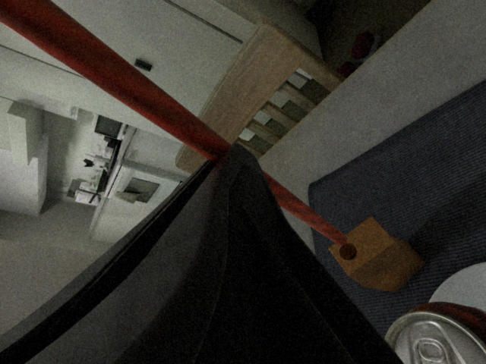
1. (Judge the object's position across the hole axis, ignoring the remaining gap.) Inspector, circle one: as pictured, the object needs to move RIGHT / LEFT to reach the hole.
Left
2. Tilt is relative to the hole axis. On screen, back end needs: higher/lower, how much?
Higher, 6°
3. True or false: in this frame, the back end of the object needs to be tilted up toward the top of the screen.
True
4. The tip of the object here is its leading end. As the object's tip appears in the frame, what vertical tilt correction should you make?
Tip tilted down
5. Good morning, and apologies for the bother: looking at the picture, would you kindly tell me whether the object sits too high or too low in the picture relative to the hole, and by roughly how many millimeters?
Too low, by 2.1 mm
